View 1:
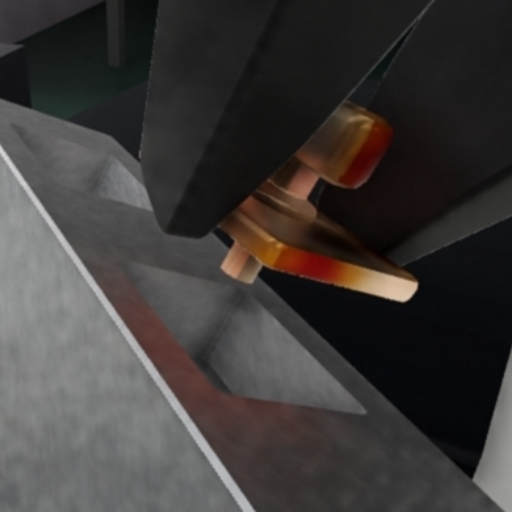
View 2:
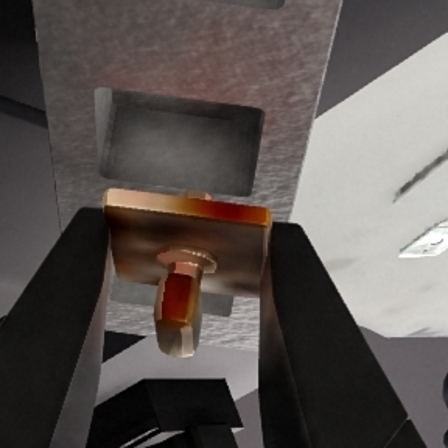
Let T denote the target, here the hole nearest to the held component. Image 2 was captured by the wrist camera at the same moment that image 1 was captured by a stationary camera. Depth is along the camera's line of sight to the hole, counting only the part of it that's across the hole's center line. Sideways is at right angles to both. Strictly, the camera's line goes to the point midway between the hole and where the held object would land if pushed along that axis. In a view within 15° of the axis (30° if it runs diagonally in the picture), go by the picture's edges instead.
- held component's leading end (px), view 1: (236, 274)
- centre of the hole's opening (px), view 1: (234, 331)
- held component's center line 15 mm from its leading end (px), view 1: (315, 138)
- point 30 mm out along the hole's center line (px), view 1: (398, 59)
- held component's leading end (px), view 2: (196, 196)
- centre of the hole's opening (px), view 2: (177, 145)
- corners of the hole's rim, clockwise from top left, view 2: (93, 85), (266, 108), (251, 198), (98, 177)
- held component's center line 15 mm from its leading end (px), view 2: (179, 309)
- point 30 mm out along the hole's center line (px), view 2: (142, 374)
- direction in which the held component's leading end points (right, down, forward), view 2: [0.15, -0.84, 0.53]
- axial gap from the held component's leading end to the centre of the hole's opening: 6 mm
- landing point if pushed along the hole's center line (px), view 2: (202, 151)
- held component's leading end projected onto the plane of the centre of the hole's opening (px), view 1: (208, 323)
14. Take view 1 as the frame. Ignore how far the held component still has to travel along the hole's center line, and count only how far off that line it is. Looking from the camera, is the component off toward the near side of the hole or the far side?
Near side
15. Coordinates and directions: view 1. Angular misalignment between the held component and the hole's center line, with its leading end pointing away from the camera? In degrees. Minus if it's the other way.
-0.8
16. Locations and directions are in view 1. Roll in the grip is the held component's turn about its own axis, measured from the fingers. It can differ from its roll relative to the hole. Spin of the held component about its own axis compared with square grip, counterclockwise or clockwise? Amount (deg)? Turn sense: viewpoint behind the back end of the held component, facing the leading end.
counterclockwise, 4.3°
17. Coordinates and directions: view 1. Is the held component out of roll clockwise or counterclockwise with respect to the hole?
counterclockwise
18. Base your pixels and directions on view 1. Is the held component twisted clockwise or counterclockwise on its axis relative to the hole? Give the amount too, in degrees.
counterclockwise, 3.3°
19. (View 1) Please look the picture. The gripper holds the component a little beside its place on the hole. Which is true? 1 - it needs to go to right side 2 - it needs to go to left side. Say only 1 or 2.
1
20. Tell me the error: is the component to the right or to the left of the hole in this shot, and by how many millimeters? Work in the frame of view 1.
To the left, 3 millimeters
